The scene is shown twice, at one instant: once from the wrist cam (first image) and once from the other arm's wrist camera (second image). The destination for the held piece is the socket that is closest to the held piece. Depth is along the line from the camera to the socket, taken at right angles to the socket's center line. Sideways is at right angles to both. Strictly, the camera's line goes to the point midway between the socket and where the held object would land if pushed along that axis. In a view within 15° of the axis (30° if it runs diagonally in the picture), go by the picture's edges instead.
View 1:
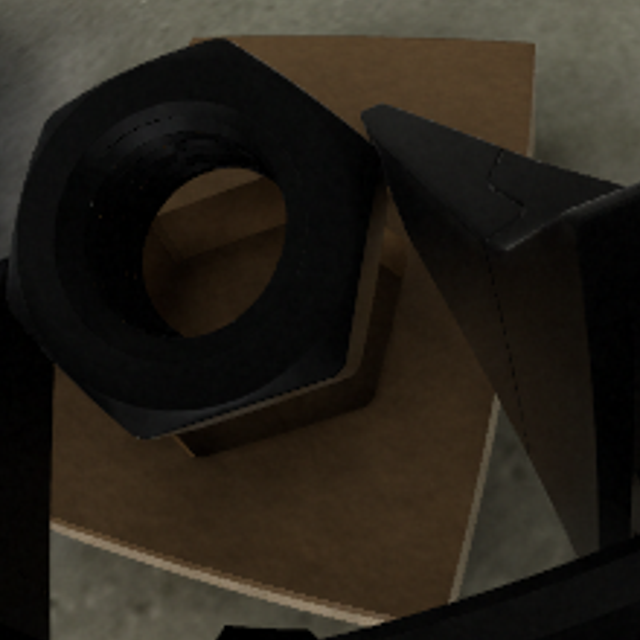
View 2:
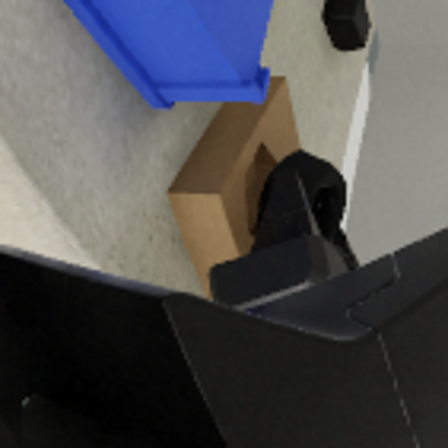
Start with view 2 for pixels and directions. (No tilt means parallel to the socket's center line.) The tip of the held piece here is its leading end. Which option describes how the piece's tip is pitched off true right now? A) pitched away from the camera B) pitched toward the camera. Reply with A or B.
A
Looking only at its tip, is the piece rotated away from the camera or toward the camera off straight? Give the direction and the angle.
Away from the camera, 13°
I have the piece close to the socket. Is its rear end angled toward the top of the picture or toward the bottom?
Bottom
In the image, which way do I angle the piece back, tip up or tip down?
Tip down
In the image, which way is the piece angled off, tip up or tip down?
Tip up
